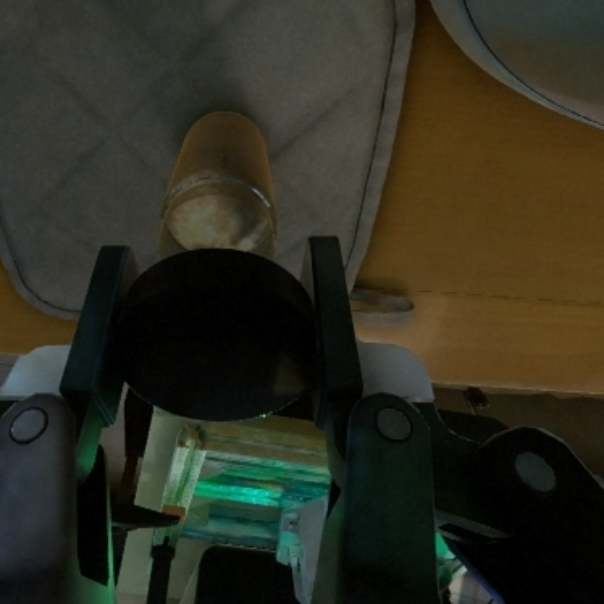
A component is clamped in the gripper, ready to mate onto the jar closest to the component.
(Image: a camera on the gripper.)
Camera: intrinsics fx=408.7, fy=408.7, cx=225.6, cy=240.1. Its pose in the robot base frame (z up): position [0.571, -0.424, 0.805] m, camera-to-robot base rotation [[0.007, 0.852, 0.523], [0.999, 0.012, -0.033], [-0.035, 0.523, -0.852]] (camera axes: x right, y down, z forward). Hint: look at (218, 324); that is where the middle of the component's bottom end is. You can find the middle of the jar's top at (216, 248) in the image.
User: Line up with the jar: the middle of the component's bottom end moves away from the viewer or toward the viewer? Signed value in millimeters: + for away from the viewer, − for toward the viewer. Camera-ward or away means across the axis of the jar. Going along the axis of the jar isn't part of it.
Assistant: 2.3
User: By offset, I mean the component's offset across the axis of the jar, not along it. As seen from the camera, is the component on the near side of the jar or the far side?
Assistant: near
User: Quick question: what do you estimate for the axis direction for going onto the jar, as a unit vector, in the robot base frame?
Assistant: [0.00, 0.00, -1.00]
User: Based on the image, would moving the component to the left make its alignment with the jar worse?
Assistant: No
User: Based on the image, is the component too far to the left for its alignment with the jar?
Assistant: No
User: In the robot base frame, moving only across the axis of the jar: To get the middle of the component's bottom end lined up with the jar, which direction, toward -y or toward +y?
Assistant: -y
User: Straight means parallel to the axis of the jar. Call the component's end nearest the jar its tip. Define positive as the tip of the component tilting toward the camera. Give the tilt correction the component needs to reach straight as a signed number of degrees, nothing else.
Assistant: -3
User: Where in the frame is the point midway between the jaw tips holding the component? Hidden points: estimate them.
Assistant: (221, 263)
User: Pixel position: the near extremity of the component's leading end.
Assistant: (225, 247)
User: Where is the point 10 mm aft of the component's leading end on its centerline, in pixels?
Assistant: (216, 359)
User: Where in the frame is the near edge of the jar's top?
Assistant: (220, 195)
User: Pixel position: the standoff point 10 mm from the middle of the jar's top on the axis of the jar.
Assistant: (214, 267)
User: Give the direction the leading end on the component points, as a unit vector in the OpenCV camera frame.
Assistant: [0.02, -0.56, 0.83]
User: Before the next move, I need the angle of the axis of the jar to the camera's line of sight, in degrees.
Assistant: 33 deg
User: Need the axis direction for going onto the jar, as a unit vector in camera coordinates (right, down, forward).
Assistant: [0.03, -0.52, 0.85]
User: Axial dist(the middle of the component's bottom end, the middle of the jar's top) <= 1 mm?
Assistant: no
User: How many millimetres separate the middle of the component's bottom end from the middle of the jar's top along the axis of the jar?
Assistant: 35.2 mm
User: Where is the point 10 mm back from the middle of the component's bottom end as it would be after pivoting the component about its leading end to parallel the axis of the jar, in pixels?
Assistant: (215, 358)
